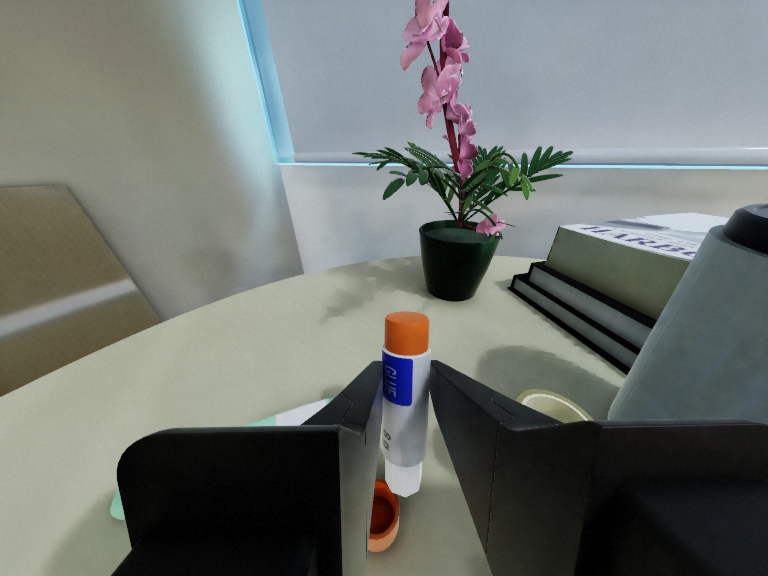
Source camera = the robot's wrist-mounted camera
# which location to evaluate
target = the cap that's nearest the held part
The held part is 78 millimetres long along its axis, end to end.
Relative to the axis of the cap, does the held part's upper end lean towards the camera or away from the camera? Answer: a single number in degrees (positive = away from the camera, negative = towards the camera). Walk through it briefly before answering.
Lower end at (403, 478)
50 mm back along its center line: (405, 379)
If it were straight, that would be at (407, 415)
The difference has a component of 42.1 px away from the camera
At about 2.29 px/mm, that's 42.1 / 2.29 = 18.4 mm
Its upper end leans asin(18.4 / 50) = 22° that way, so its lower end points towards the camera
Answer: 22
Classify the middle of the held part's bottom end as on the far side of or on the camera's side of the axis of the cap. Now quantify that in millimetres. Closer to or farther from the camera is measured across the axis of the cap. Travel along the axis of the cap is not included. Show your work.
Lower end at (403, 478), cap at (376, 506)
Gap along the axis ≈ 7.9 mm
Pushed straight in, it lands at (402, 485)
Its miss has a component of 21.2 px away from the camera
Scale that way ≈ 2.7 px/mm
Offset = 21.2 / 2.7 = 7.9 mm
Answer: 7.9 mm to the far side
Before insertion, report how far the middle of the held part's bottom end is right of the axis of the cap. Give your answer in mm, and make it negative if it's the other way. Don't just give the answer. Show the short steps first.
Lower end at (403, 478), cap at (376, 506)
Gap along the axis ≈ 7.9 mm
Pushed straight in, it lands at (402, 485)
Its miss has a component of 26.6 px right
Scale that way ≈ 2.13 px/mm
Offset = 26.6 / 2.13 = 12.5 mm
Answer: 12.5
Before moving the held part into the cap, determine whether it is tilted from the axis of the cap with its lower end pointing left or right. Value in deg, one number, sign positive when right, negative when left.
0
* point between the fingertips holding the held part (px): (401, 372)
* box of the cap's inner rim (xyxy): [355, 481, 396, 534]
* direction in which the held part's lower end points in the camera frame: [-0.01, 0.99, 0.16]
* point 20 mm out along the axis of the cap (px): (374, 487)
